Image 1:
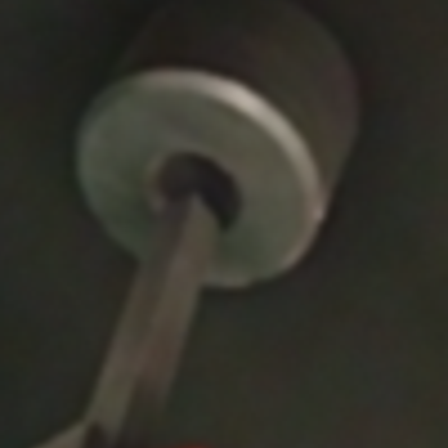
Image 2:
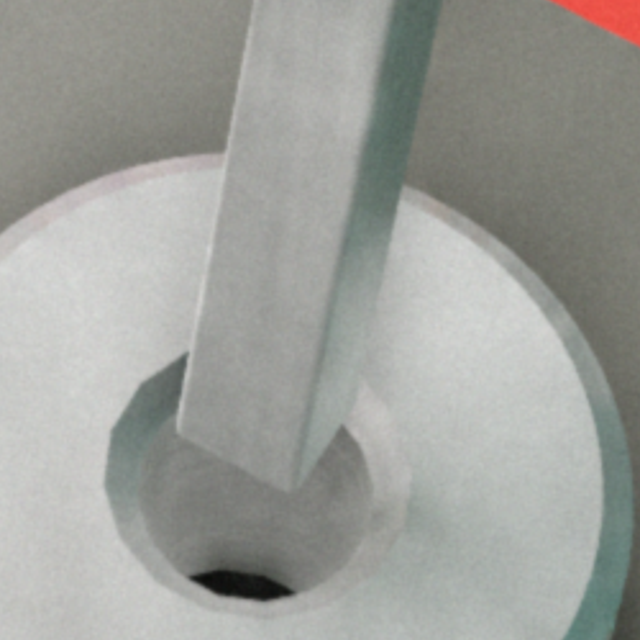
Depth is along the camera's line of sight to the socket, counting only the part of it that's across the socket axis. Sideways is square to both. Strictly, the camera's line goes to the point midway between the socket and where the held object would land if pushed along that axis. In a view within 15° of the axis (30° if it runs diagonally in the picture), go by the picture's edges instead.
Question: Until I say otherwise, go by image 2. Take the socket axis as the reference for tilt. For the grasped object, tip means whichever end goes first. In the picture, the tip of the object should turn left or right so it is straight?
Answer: right

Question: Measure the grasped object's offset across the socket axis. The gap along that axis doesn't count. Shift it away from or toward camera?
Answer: Toward

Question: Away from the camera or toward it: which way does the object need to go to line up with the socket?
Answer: toward

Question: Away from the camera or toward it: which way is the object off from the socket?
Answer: away

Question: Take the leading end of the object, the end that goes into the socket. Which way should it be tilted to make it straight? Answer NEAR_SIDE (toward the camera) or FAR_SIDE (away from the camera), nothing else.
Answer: FAR_SIDE

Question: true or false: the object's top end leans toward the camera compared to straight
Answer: false

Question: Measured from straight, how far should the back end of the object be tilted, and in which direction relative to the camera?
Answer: 8°, toward the camera
